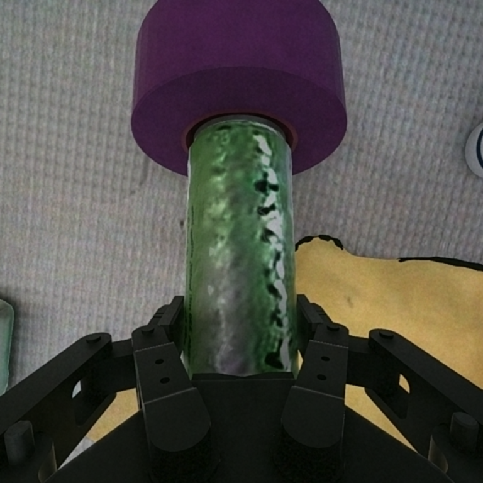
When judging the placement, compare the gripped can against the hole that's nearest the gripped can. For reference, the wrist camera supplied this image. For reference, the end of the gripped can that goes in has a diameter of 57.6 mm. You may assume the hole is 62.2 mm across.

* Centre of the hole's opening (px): [239, 145]
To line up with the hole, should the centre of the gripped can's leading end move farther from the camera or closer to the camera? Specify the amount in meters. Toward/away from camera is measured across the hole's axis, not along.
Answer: 0.0044 m farther
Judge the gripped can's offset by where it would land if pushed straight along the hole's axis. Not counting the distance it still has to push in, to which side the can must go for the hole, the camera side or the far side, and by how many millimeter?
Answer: To the far side, 4.4 mm.
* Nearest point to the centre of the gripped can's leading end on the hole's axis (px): [239, 146]
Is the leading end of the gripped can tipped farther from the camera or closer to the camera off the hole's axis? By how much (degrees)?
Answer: 0 degrees
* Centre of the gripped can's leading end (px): [239, 142]
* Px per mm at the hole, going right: 1.7
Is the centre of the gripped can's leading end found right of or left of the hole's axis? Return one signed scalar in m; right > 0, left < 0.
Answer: 0.0001
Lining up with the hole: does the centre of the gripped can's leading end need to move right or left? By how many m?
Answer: 0.0001 m left
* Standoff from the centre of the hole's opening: 0.0006 m
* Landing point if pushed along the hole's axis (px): [239, 141]
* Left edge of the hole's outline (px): [186, 146]
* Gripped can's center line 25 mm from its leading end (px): [239, 184]
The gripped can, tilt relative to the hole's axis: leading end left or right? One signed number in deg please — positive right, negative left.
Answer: 0
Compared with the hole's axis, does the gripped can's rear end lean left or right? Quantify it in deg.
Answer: 0 degrees
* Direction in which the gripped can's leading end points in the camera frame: [0.00, -0.99, 0.17]
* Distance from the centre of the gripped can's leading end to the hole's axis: 0.0044 m
